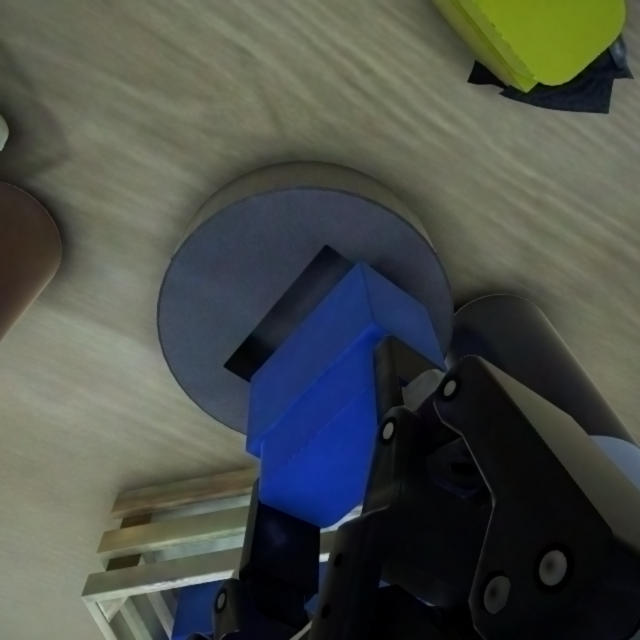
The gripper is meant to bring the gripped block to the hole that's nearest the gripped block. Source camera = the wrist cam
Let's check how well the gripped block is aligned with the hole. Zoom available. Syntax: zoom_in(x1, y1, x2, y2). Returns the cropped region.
zoom_in(160, 100, 550, 490)
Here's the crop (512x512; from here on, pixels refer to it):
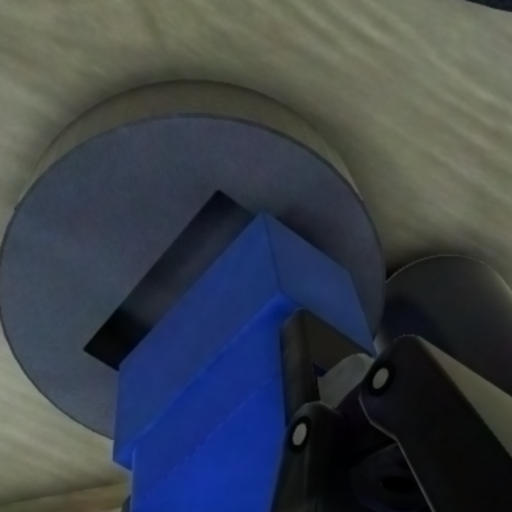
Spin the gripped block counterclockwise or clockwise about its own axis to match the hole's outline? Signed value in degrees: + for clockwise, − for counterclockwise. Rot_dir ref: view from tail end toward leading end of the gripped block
-1
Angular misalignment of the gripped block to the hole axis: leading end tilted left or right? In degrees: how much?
Left, 1°
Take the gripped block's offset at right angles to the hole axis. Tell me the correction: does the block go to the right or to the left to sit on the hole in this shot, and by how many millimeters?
To the left, 10.4 millimeters
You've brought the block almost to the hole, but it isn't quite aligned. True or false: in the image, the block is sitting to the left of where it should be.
False
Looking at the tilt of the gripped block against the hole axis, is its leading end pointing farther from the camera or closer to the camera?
Closer
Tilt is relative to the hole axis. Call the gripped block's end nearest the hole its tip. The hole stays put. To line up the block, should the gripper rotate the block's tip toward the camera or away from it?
Rotate the tip 4° away from the camera.
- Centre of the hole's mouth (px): [192, 303]
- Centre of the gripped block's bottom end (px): [230, 320]
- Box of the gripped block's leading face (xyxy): [118, 209, 349, 415]
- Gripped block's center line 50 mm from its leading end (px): [245, 448]
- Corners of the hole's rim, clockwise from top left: [217, 188], [308, 254], [170, 403], [81, 349]
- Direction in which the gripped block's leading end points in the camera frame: [-0.05, -0.54, 0.84]
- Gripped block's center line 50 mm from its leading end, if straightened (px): [242, 437]
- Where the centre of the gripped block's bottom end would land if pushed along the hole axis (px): [228, 300]
